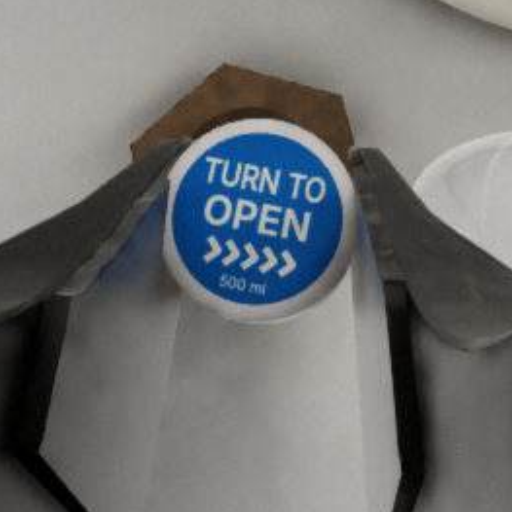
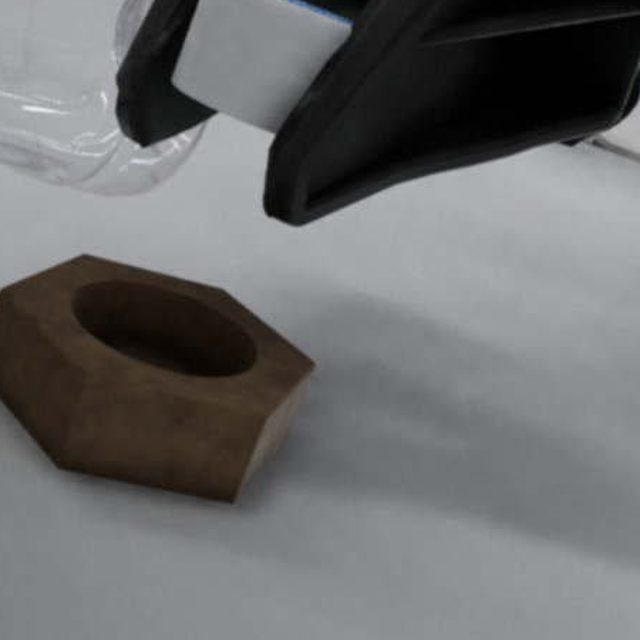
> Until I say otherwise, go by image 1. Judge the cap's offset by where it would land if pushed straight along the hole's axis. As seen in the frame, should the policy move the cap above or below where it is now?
Above
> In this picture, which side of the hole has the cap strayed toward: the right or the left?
It has strayed toward the right.
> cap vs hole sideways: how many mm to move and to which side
6 mm, left
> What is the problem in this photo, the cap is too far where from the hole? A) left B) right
B
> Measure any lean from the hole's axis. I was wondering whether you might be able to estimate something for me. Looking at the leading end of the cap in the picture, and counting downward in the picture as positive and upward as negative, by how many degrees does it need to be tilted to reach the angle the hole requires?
+3°
